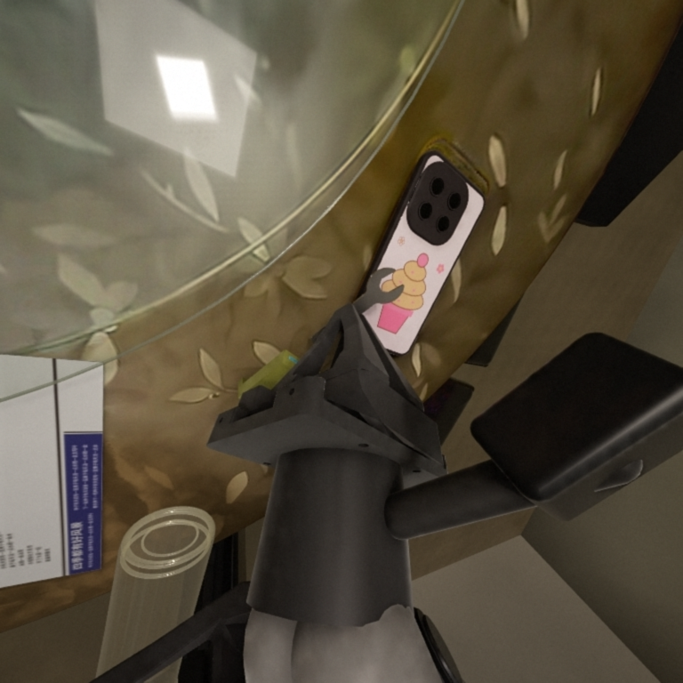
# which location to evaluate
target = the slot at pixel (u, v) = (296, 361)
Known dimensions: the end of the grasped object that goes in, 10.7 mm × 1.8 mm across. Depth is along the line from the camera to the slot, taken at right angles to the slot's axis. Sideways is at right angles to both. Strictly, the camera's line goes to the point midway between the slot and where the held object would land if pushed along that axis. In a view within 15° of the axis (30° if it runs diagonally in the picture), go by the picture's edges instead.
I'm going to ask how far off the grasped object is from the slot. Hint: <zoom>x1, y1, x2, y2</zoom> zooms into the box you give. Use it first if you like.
<zoom>250, 300, 350, 400</zoom>
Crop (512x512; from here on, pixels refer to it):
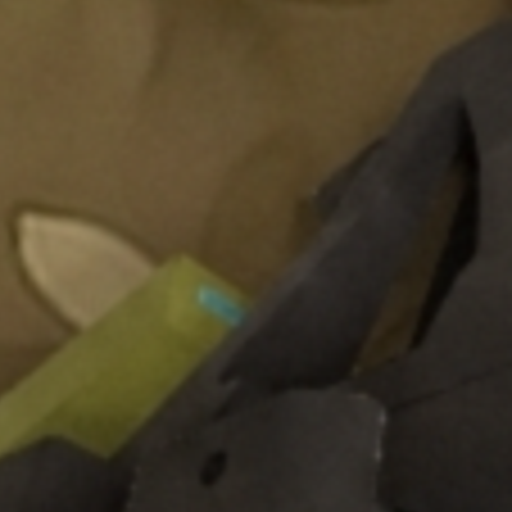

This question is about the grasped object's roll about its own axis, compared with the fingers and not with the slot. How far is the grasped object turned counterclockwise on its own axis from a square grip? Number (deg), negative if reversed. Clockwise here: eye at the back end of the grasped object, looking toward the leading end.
-6

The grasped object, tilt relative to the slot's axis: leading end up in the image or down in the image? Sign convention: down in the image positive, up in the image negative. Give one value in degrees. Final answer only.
0

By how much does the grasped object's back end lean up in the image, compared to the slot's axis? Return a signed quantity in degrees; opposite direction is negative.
0

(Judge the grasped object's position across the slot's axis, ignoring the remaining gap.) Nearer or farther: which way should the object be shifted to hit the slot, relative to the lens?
Nearer
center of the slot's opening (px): (235, 315)
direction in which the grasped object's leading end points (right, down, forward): [-0.76, 0.57, 0.32]
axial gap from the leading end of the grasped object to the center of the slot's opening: 14 mm
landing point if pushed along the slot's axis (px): (260, 268)
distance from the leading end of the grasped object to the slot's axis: 13 mm
